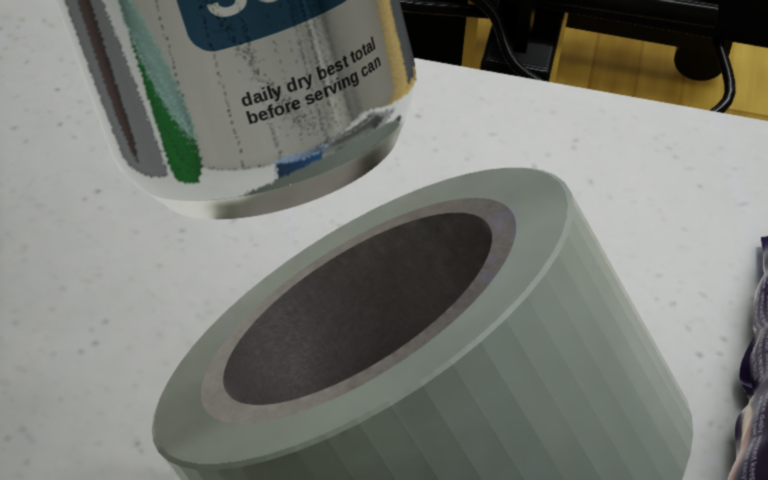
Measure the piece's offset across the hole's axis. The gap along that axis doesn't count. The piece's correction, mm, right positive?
-3 mm
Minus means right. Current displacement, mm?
-3 mm
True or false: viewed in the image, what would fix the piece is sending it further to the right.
False
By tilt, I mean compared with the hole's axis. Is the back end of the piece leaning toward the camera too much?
Yes
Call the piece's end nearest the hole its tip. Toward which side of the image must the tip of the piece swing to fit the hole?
Right
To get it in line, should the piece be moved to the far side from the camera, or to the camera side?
To the far side from the camera, 3 mm.
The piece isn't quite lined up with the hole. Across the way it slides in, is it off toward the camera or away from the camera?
toward
